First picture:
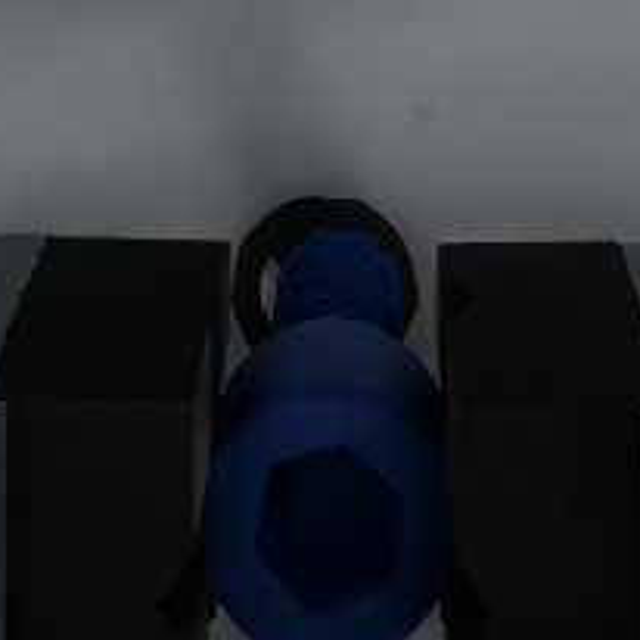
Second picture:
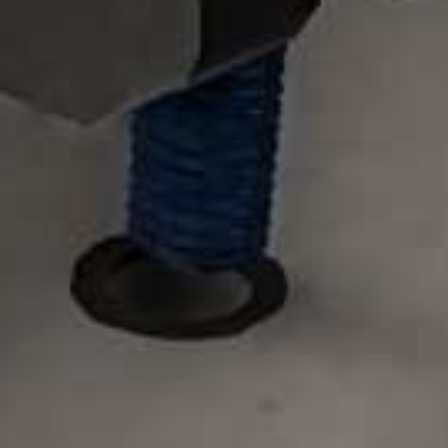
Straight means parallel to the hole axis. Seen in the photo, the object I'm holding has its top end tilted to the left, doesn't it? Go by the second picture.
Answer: No
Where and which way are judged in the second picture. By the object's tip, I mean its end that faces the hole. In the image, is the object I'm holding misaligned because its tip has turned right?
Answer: No
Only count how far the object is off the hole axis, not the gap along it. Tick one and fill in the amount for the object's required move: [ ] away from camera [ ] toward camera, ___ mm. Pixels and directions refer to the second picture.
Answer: Away from camera, 2.1 mm
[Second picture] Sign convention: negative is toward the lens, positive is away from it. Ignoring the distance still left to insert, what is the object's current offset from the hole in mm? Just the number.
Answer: -2.1
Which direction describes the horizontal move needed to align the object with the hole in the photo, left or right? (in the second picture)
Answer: Left
